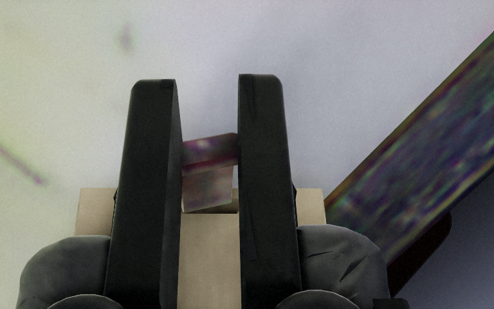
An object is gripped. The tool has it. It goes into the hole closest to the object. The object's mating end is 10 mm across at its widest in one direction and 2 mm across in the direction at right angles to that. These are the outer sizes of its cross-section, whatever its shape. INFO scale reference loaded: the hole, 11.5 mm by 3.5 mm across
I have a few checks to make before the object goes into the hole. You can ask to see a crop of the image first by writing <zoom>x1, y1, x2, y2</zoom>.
<zoom>150, 100, 270, 220</zoom>
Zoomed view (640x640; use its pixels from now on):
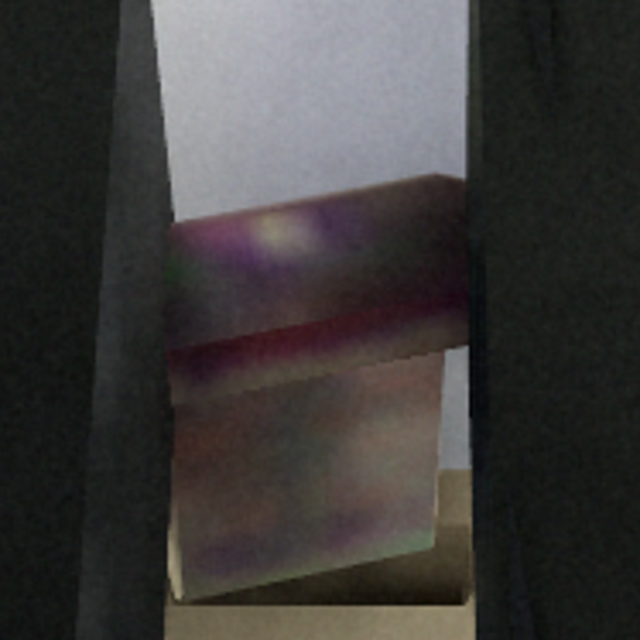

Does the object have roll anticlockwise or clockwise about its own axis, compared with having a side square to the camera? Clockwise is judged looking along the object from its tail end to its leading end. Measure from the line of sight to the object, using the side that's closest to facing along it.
Anticlockwise

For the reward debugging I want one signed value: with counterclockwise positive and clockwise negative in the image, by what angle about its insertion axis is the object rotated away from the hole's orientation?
14°

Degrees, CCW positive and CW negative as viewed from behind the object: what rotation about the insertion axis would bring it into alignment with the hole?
-14°

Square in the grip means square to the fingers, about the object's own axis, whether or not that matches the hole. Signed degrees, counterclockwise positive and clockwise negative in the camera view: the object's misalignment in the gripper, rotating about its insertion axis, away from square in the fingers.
14°

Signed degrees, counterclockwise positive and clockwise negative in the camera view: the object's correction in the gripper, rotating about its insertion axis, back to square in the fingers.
-14°

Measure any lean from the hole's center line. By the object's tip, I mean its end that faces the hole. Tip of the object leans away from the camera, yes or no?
No

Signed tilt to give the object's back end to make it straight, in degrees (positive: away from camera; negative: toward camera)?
-2°
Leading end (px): (302, 557)
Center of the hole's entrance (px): (320, 565)
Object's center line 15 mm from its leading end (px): (300, 330)
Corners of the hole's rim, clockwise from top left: (169, 524), (470, 525), (472, 606), (167, 606)
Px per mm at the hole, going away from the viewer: 23.3
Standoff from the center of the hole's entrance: 0.0010 m
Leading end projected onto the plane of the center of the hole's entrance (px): (302, 569)
